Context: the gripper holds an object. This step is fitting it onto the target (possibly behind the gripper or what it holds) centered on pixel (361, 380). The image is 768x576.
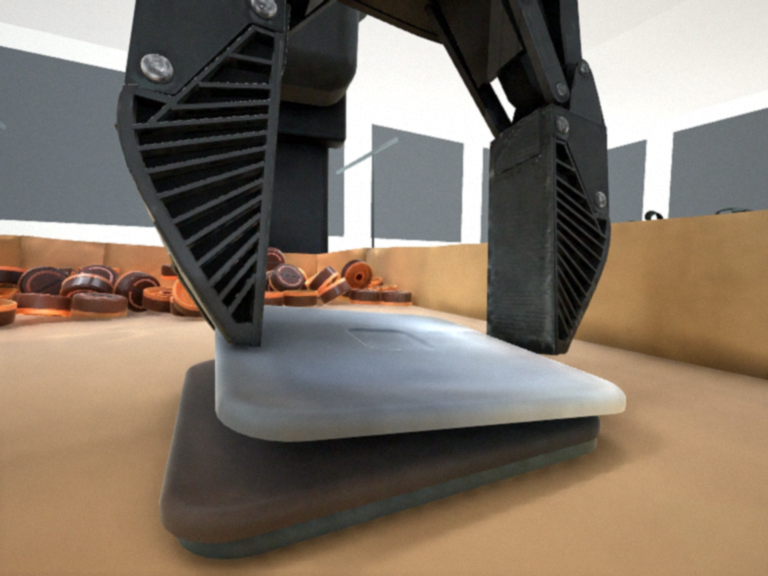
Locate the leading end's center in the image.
[387, 351]

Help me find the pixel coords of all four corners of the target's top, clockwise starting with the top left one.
[189, 357], [420, 338], [625, 415], [147, 528]

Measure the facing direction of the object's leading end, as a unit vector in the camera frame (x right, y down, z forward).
[-0.13, 0.99, 0.09]

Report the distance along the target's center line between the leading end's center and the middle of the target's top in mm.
6 mm

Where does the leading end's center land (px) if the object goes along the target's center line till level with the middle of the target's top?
[387, 377]

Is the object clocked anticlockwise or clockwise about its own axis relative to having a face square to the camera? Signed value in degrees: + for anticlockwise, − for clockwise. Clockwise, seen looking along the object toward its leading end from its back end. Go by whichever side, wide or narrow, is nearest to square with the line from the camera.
+27

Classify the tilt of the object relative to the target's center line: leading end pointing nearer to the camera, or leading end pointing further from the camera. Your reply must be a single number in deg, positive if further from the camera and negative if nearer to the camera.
+2

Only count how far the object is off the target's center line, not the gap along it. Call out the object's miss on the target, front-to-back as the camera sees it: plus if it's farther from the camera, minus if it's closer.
+2 mm

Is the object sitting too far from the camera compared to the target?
Yes

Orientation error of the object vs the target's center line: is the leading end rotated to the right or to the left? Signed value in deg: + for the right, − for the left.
-7

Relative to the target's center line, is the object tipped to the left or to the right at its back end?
right
